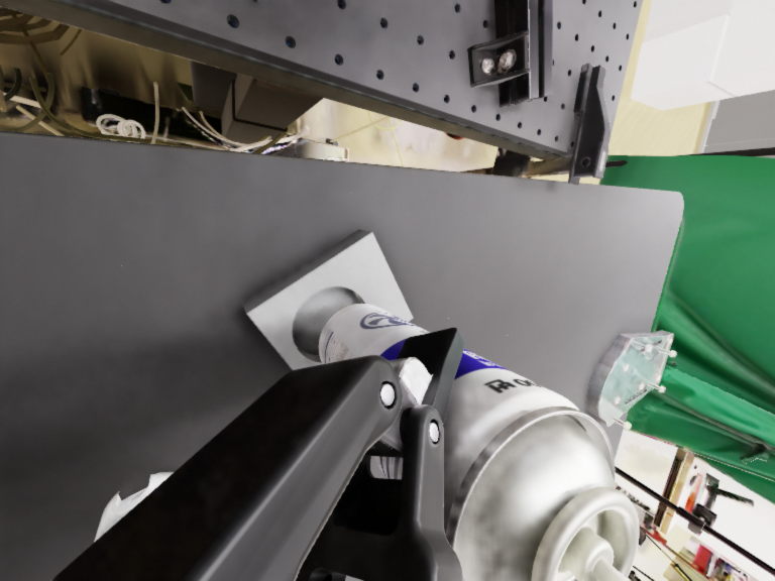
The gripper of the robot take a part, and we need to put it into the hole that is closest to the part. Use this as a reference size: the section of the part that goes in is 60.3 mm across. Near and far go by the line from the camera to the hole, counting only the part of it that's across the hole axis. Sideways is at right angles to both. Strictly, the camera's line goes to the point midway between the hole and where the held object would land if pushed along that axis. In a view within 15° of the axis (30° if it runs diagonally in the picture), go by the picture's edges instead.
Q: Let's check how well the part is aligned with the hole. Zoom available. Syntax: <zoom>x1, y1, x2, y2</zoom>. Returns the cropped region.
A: <zoom>230, 141, 670, 581</zoom>
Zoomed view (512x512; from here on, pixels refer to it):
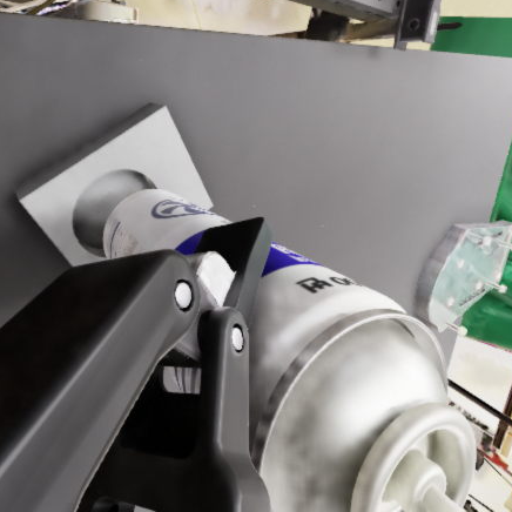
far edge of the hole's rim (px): (147, 240)
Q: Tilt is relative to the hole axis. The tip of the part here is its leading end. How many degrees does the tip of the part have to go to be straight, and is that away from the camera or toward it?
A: 11.5°, toward the camera
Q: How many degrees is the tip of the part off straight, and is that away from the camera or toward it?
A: 11.5°, away from the camera
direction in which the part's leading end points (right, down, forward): [-0.38, -0.12, 0.92]
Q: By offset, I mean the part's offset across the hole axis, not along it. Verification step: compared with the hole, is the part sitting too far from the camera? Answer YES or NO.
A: YES
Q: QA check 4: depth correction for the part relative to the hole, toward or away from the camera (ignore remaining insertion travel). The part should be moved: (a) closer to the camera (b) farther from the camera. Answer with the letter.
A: a
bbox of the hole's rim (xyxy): [72, 169, 161, 257]
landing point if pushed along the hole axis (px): (139, 225)
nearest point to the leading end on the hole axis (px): (127, 222)
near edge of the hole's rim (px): (87, 185)
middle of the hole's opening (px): (119, 214)
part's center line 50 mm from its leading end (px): (176, 258)
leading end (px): (148, 233)
